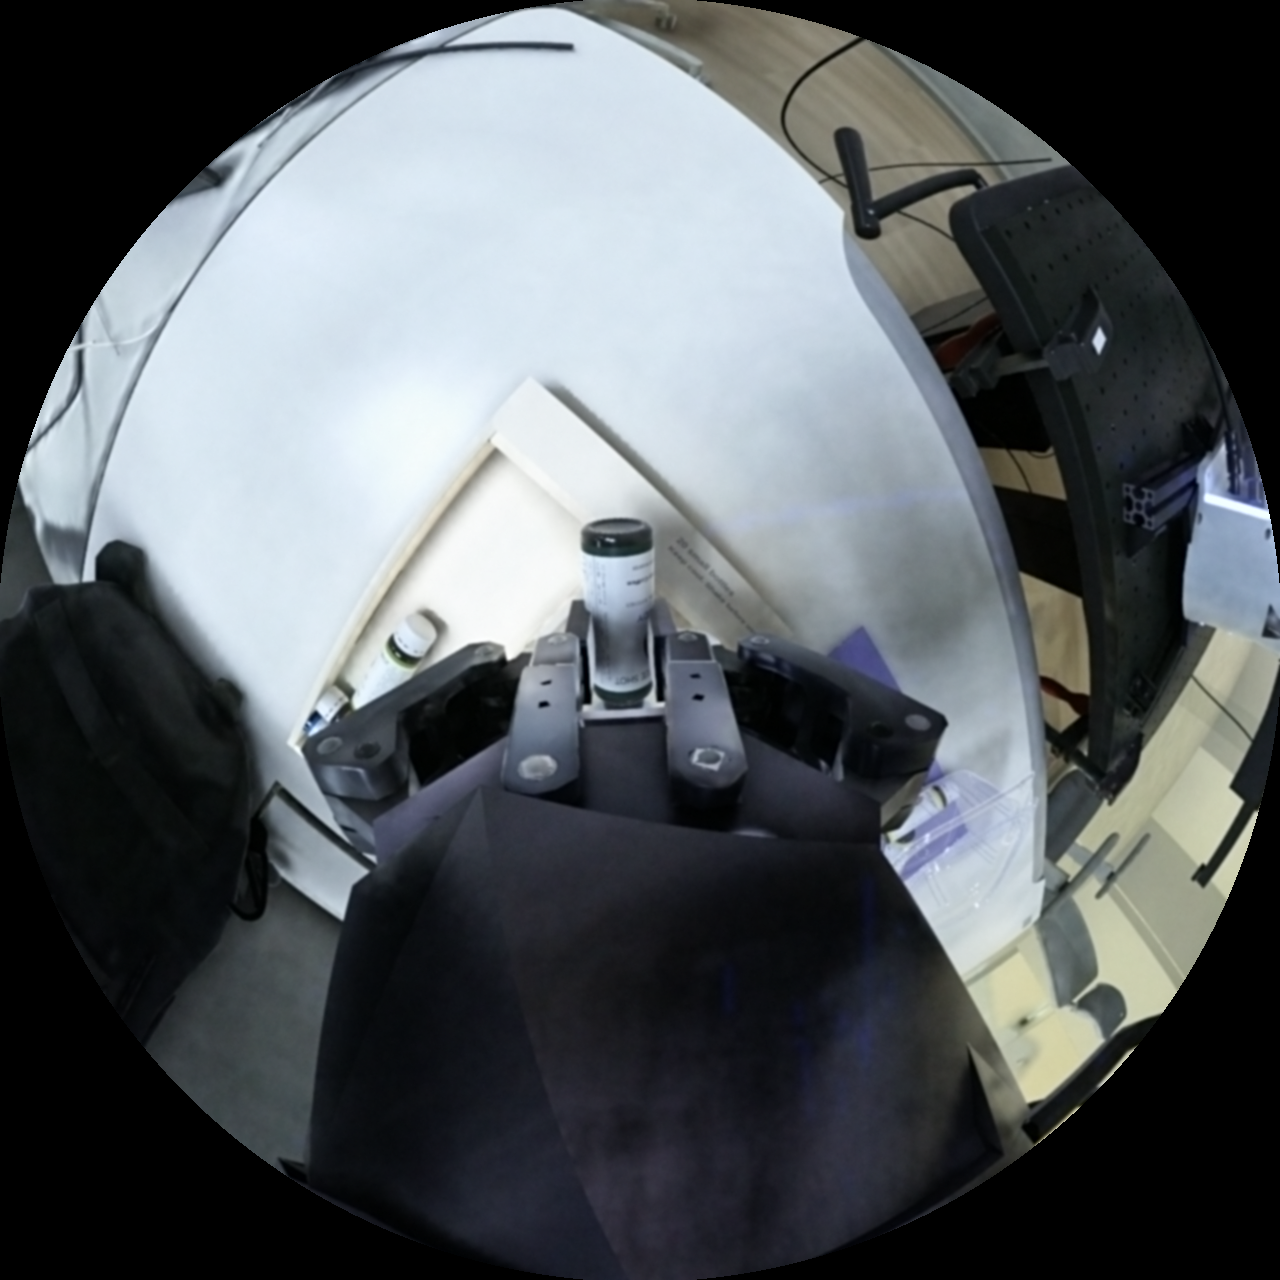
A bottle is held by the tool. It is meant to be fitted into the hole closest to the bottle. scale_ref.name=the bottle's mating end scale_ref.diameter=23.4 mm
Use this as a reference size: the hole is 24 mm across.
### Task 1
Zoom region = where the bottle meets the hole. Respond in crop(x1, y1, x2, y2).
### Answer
crop(490, 430, 840, 780)
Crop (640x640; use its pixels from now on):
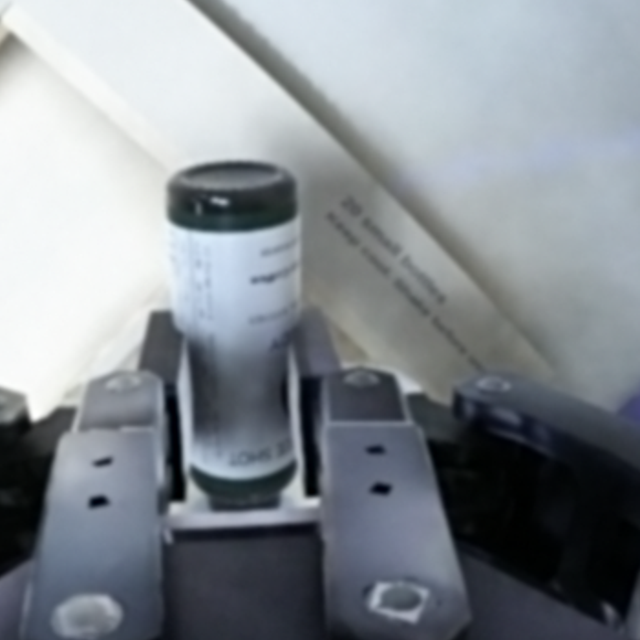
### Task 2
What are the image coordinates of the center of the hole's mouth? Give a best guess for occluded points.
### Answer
(243, 513)
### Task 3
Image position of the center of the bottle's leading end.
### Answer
(244, 498)
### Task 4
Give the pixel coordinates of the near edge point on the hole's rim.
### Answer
(244, 543)
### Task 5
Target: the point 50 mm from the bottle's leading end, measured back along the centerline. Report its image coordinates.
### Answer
(235, 279)
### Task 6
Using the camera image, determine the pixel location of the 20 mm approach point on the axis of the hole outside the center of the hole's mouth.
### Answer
(240, 430)
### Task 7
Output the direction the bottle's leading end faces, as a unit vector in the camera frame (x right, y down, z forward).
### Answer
[0.02, 0.87, 0.49]
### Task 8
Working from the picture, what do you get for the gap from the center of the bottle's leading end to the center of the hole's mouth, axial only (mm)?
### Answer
5 mm
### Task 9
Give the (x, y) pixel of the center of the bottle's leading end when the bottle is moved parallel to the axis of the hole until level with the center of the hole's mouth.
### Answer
(245, 516)
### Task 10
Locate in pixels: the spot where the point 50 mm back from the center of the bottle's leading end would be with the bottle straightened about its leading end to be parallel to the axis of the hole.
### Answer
(236, 269)
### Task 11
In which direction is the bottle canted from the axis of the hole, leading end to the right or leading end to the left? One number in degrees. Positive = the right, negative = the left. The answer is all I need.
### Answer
0
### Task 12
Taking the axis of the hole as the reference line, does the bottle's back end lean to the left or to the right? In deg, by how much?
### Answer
0 degrees
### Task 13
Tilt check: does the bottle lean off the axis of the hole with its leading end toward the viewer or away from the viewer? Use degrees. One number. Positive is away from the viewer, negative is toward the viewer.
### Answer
7
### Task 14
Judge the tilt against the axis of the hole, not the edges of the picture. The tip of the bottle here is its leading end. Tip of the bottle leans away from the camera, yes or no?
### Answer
Yes
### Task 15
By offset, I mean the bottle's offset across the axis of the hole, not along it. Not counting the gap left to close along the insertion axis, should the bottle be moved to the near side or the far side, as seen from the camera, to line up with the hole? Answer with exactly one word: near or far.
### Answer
far
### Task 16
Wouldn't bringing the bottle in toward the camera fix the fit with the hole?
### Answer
No
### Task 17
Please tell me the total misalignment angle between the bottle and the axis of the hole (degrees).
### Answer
7 degrees
